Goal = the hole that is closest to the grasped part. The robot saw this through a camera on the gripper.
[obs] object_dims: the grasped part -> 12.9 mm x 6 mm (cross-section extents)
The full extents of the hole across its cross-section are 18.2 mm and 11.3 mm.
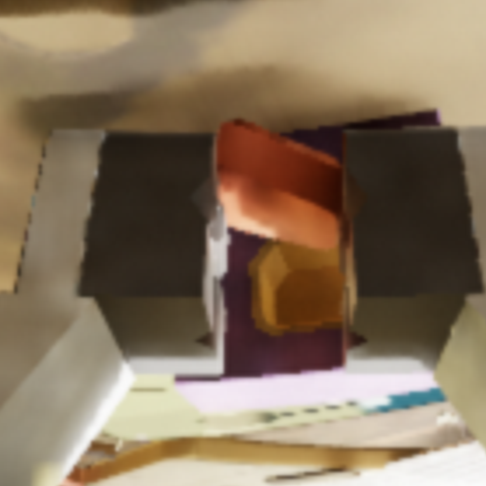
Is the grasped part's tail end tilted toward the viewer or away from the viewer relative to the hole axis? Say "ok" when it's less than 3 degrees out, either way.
toward
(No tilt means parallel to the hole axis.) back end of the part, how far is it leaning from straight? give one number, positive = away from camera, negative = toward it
-5°
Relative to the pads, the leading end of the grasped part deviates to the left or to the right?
right
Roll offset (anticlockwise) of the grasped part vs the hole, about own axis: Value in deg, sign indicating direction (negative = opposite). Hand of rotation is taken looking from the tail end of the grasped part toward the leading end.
-20
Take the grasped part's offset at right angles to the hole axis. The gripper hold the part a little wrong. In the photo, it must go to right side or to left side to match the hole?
Right side
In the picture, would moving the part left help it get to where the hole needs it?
No
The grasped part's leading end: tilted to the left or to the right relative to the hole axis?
left
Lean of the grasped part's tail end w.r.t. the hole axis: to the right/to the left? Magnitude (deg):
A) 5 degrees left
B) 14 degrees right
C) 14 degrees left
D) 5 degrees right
D
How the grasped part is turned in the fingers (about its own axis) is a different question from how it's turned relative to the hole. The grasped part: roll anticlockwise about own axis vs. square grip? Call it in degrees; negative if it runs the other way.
-18
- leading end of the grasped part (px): (285, 218)
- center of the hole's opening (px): (336, 277)
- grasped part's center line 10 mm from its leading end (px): (276, 172)
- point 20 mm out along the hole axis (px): (309, 197)
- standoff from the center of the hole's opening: 16.9 mm
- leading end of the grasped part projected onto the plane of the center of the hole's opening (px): (311, 282)
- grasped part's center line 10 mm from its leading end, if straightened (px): (264, 167)
